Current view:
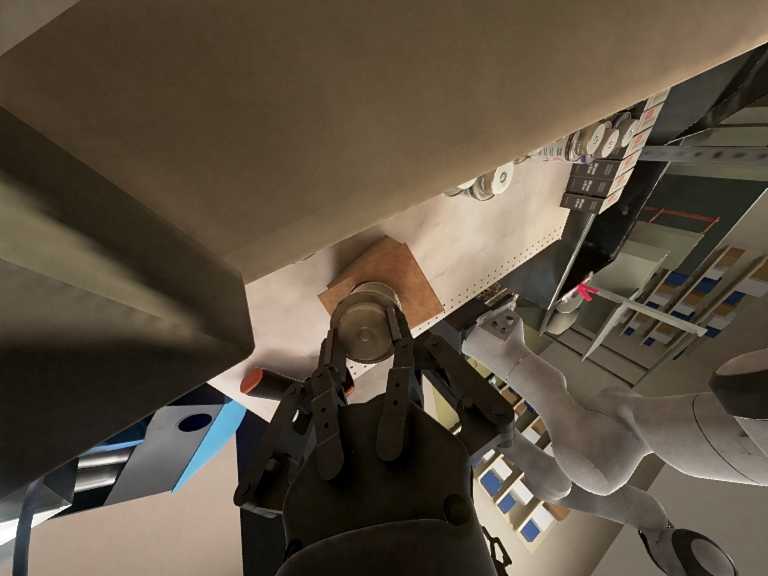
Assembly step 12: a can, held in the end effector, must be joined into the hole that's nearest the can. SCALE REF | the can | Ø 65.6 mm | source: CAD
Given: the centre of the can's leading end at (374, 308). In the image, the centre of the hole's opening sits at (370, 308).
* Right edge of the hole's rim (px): (399, 308)
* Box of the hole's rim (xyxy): [343, 280, 398, 335]
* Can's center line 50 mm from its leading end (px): (370, 319)
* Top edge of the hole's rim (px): (370, 280)
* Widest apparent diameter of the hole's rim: 56 px
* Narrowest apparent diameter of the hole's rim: 54 px
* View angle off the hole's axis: 14 deg
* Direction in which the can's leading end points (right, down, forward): [0.04, -0.13, 0.99]

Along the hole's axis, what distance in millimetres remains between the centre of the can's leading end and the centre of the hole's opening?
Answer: Hard to tell when looking along the axis: probably 0 to 18 mm. A look from the side would help.
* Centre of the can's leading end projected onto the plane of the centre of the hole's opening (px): (374, 307)

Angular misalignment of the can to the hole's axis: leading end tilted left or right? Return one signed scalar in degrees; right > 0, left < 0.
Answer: -1

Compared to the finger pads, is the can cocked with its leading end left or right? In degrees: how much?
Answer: 0 deg

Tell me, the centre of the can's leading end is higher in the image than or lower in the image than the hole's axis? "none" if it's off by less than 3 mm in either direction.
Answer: none

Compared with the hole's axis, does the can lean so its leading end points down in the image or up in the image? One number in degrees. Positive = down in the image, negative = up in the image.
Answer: 0
